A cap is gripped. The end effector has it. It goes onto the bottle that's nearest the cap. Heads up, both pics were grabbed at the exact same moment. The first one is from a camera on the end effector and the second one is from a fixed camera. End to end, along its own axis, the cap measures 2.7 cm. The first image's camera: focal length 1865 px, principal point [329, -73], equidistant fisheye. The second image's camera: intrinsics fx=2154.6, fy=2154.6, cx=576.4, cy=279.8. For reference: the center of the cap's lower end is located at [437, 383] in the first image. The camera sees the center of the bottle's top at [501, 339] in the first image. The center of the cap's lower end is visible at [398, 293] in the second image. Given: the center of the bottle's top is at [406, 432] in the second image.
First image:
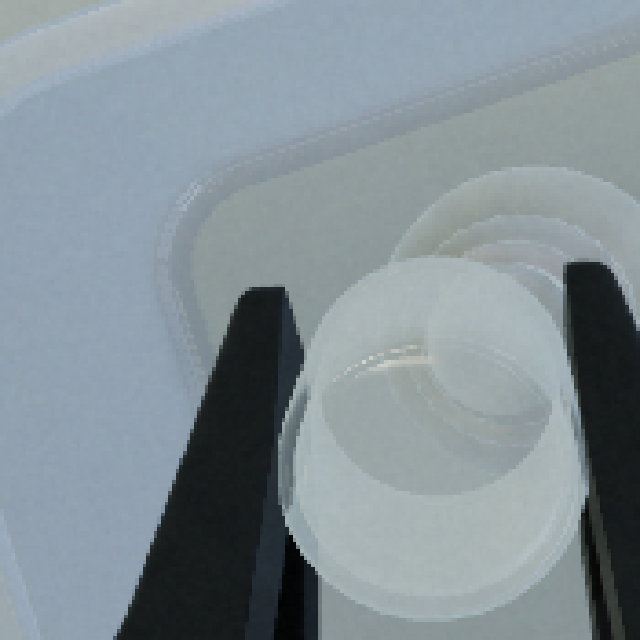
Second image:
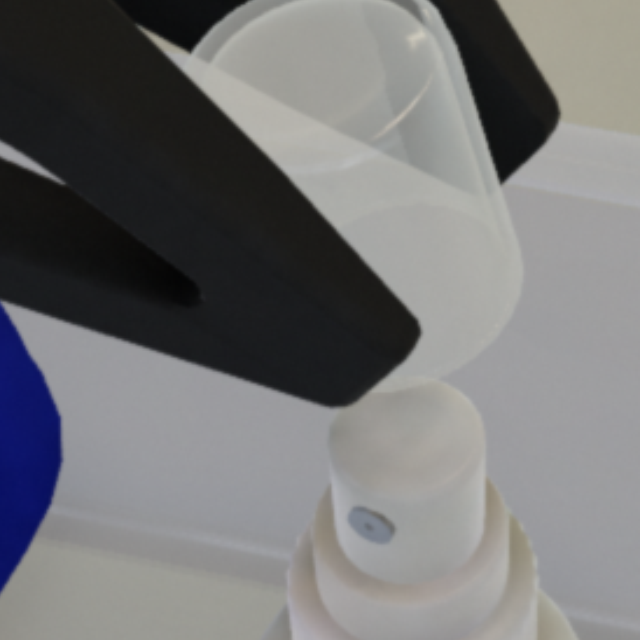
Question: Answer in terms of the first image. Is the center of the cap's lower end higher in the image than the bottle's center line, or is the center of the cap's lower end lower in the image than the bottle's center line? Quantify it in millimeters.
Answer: 3.1 mm lower
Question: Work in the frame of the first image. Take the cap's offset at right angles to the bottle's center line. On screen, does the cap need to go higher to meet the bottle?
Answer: Yes
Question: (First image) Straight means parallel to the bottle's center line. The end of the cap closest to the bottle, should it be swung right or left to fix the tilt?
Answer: It should be swung right.
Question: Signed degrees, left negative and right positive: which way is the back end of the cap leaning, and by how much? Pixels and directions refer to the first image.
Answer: +6°
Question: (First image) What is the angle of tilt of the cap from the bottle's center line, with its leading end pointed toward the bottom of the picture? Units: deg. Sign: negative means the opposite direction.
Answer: -11
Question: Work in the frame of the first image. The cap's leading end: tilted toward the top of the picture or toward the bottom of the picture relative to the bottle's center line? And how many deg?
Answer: 11° up
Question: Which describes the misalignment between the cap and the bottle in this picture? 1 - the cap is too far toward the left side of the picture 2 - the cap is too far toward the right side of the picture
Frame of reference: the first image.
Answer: 1
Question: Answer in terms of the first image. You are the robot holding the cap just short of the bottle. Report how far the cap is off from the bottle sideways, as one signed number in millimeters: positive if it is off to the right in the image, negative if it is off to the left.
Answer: -4.2 mm
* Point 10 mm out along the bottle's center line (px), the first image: [491, 344]
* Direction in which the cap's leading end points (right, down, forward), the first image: [0.07, -0.01, 1.00]
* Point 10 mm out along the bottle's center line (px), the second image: [402, 360]
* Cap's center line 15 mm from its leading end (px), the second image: [351, 171]
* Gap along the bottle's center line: 12.4 mm
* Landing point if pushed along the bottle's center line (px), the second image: [402, 383]
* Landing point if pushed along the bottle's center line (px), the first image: [453, 375]
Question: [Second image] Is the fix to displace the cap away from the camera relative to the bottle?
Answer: No
